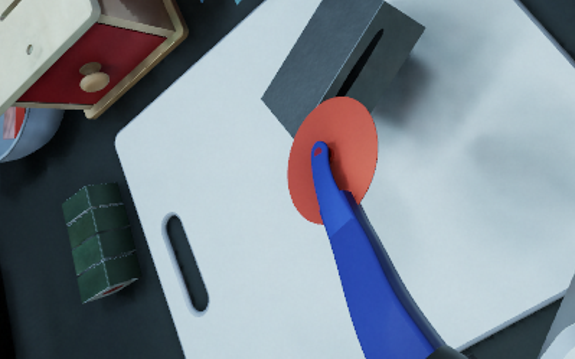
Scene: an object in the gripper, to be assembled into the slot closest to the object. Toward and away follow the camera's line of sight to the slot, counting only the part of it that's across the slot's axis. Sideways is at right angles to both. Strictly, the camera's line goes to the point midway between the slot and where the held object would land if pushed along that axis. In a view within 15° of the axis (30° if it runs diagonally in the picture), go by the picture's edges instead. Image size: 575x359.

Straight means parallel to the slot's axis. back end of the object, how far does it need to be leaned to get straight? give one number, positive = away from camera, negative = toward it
+2°
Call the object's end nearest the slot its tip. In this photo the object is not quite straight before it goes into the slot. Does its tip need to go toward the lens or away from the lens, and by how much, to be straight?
Toward the lens, 2°
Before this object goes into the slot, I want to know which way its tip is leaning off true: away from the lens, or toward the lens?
Away from the lens
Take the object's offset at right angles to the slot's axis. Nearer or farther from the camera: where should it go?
farther
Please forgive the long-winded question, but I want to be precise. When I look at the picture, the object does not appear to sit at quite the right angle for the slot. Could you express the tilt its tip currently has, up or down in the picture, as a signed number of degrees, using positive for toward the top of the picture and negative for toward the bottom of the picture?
+11°
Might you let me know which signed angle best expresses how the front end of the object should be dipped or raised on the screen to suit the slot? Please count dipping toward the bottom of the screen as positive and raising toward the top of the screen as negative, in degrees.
+11°
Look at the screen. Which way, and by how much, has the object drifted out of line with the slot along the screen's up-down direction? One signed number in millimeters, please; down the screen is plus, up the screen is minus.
+32.6 mm
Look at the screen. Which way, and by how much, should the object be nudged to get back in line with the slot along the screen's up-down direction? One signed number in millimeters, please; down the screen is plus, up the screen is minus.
-32.6 mm
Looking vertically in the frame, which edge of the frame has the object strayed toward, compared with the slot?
The bottom edge
